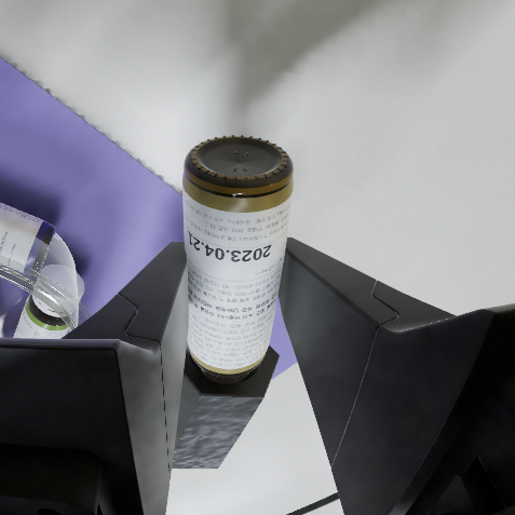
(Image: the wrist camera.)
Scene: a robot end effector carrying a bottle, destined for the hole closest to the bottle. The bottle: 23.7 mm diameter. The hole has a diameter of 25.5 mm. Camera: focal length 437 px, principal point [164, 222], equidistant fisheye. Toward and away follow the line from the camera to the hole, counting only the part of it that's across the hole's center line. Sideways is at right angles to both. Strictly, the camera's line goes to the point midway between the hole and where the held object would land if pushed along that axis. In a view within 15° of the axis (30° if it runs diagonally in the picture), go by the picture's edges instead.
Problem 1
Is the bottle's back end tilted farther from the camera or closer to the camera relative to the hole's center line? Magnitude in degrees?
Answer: 10° closer
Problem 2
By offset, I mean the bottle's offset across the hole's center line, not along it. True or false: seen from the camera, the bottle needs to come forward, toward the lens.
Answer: False
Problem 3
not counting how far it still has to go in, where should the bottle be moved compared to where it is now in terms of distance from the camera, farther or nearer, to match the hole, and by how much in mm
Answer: farther, 9 mm
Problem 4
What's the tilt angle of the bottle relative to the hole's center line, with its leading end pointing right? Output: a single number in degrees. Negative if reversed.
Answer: 12
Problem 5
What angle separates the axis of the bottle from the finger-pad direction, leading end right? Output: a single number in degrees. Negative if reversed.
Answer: 0
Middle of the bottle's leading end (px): [226, 362]
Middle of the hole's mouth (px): [224, 352]
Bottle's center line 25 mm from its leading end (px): [230, 307]
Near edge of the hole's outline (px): [212, 377]
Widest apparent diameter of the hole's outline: 76 px
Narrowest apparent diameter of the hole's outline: 53 px
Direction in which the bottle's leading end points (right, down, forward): [0.05, 0.81, 0.58]
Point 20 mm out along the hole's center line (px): [243, 308]
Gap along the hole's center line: 5 mm
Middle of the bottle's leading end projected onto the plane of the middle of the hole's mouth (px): [221, 372]
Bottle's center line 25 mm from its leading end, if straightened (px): [252, 303]
